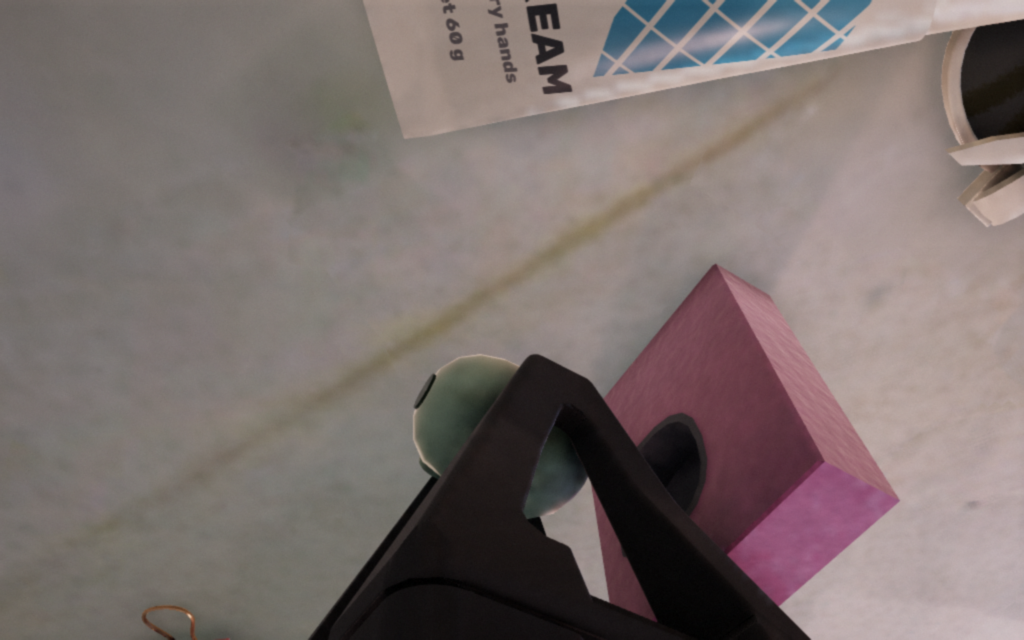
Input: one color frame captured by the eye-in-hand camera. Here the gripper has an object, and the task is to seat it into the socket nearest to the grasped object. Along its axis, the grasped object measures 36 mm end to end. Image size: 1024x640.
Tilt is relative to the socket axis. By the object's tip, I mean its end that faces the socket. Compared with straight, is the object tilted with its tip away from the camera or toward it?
It's tilted with its tip toward the camera.

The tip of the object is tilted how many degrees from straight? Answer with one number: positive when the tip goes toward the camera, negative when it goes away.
+6°

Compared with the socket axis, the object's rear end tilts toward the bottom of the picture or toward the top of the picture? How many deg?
Up, 4°

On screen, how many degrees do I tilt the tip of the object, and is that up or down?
4°, up

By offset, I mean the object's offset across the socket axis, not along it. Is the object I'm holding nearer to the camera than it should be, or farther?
It's nearer than it should be.

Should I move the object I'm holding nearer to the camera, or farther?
I should move it farther.

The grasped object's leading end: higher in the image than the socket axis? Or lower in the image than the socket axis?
Lower

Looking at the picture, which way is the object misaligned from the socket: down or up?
Down
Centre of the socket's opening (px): (656, 484)
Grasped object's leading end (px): (580, 479)
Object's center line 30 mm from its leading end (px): (450, 406)
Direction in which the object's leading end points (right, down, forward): [0.85, 0.51, 0.16]
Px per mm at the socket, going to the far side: 2.5
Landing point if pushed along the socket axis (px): (660, 516)
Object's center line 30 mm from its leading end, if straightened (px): (448, 418)
